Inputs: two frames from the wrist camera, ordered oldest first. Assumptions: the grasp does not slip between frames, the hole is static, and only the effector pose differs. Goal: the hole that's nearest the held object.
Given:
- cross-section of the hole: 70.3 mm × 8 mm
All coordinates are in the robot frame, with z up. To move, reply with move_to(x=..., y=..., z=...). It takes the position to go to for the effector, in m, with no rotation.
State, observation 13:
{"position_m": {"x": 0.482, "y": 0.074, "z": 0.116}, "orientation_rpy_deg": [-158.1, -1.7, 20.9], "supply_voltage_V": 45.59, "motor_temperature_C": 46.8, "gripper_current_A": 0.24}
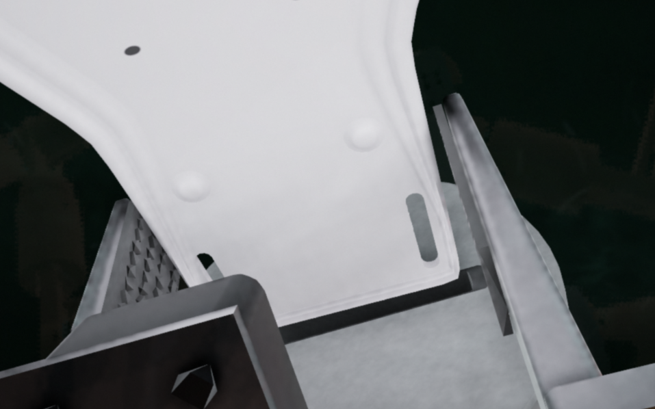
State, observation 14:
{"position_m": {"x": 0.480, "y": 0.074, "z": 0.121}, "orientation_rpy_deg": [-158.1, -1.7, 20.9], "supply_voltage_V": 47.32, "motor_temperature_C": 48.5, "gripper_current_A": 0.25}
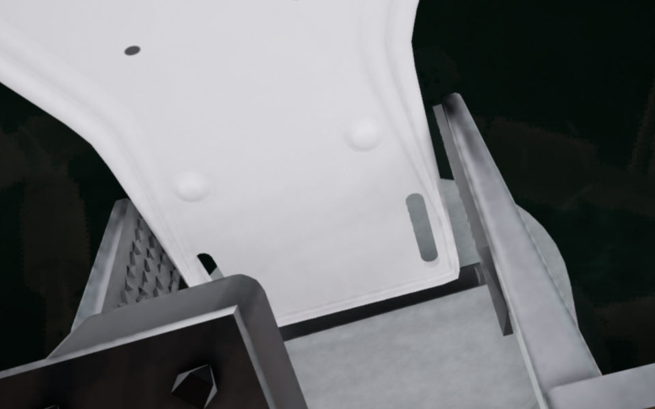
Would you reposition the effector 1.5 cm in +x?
move_to(x=0.495, y=0.074, z=0.121)
